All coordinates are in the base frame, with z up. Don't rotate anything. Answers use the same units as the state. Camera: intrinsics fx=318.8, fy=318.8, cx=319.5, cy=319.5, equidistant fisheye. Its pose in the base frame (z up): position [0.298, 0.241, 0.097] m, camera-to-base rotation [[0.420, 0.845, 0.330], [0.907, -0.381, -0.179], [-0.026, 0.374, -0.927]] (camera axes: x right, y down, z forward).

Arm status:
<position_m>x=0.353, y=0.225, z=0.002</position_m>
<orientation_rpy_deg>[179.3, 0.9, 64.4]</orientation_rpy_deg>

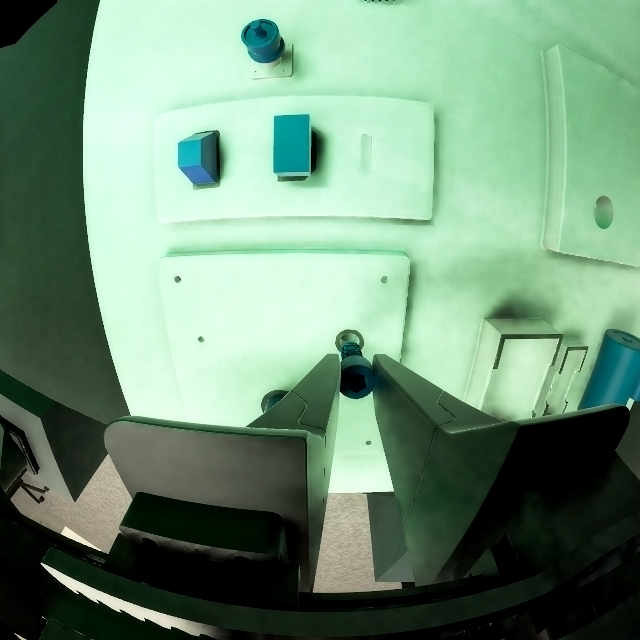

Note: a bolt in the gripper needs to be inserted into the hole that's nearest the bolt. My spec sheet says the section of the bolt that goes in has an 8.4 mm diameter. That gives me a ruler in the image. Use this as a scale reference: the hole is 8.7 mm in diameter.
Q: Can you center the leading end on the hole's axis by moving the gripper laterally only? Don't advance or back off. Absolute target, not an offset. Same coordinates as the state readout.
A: x=0.355, y=0.224, z=0.002
